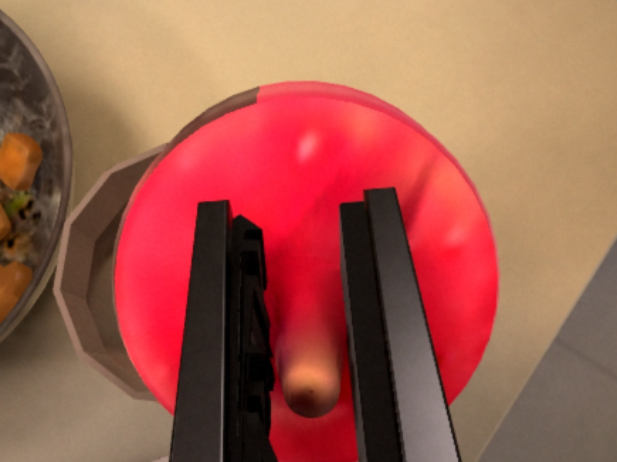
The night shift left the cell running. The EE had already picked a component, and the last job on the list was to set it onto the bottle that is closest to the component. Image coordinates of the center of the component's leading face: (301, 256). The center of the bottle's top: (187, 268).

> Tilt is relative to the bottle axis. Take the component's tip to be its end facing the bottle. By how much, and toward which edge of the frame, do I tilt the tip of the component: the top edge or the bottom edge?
23° toward the bottom edge
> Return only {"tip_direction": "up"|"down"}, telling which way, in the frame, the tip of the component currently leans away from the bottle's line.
{"tip_direction": "up"}
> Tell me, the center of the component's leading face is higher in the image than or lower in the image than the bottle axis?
lower
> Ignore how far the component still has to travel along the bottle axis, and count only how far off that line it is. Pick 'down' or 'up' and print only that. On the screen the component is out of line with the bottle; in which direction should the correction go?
up
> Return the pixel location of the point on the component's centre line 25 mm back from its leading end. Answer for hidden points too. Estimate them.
(302, 291)
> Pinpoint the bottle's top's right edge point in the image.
(322, 267)
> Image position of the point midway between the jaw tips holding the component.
(300, 246)
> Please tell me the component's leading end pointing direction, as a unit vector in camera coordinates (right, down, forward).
[0.03, -0.17, 0.98]
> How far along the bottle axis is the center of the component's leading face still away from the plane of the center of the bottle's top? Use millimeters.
Hard to tell from nearly end-on: about 6 to 21 mm. A look from the side would settle it.
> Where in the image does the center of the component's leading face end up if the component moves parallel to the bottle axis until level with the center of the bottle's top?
(301, 271)
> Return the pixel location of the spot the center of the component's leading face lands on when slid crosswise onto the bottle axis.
(173, 252)
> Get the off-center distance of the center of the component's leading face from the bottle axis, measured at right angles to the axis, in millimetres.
23.1
